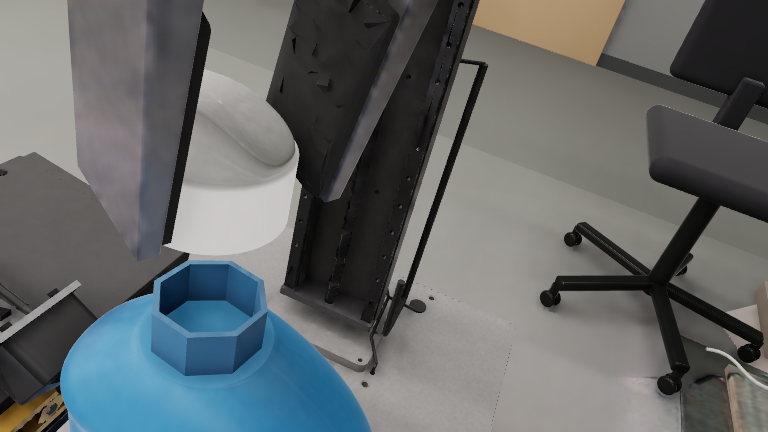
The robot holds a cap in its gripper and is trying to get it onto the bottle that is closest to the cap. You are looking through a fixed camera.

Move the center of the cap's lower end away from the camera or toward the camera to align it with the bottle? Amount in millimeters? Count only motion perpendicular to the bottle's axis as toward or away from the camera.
Toward, 3 mm

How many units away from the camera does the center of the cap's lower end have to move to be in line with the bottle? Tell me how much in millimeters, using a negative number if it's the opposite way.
-3

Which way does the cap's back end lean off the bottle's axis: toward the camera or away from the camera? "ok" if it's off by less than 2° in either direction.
ok

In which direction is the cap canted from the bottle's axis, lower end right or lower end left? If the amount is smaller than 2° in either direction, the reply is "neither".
neither

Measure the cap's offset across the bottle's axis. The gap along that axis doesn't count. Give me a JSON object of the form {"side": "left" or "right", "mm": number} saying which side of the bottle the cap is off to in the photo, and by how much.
{"side": "left", "mm": 1}
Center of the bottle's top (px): [211, 296]
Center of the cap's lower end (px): [212, 207]
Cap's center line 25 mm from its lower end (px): [219, 98]
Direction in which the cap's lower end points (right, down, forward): [-0.21, 0.81, 0.55]
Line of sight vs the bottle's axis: 46°
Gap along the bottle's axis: 23 mm
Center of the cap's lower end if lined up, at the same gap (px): [218, 216]
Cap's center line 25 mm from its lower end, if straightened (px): [221, 99]
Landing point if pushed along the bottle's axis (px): [206, 287]
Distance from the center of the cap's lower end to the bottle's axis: 3 mm
